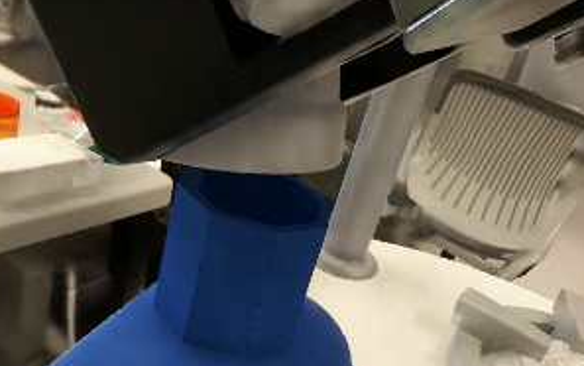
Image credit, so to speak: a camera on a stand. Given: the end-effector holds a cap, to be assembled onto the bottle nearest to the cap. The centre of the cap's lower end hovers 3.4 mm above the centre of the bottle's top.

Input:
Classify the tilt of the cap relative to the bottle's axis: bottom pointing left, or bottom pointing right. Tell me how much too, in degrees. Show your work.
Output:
Bottom at [244, 152]
10 mm back along its center line: [247, 72]
If it were straight, that would be at [262, 77]
The difference has a component of 16.0 px left
At about 8.46 px/mm, that's 16.0 / 8.46 = 1.9 mm
Its top leans asin(1.9 / 10) = 11° that way, so its bottom points right
Answer: Right, 11°
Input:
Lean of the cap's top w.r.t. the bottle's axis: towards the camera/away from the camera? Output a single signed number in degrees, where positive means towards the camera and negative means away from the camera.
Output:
-9
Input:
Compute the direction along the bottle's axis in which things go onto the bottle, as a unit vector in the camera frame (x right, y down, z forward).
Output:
[-0.33, 0.84, 0.43]
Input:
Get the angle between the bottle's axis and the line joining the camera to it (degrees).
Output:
67°
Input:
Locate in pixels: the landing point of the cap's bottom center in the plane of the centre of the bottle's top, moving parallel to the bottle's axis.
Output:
[238, 176]
